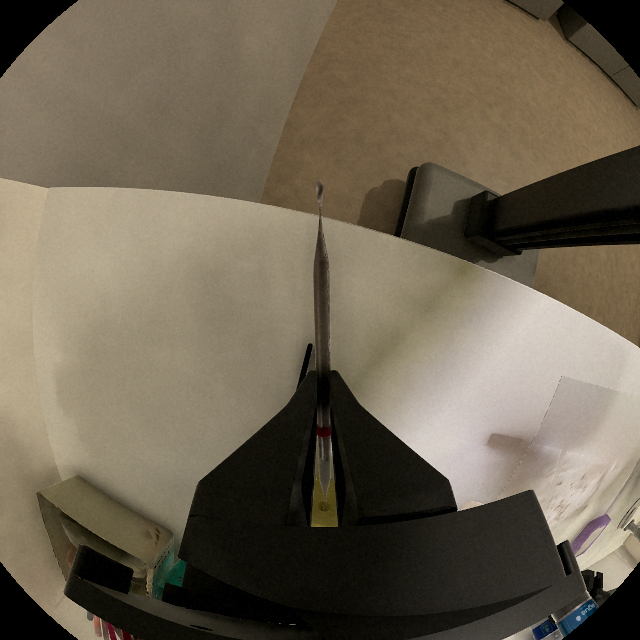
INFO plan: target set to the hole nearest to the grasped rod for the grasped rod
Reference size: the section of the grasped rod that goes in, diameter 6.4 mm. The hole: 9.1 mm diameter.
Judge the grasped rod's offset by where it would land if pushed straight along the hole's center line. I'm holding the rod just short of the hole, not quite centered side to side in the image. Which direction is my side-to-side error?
Rightward.
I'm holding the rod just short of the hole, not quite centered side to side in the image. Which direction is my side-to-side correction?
Leftward.
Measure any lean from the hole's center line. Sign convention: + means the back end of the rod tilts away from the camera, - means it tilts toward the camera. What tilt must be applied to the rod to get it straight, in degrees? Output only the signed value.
+11
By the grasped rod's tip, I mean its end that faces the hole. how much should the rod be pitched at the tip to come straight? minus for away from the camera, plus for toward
+11°
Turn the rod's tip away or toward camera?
toward
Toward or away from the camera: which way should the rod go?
Away from the camera
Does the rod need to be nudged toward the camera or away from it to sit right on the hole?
Away from it
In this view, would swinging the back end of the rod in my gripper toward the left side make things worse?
Yes
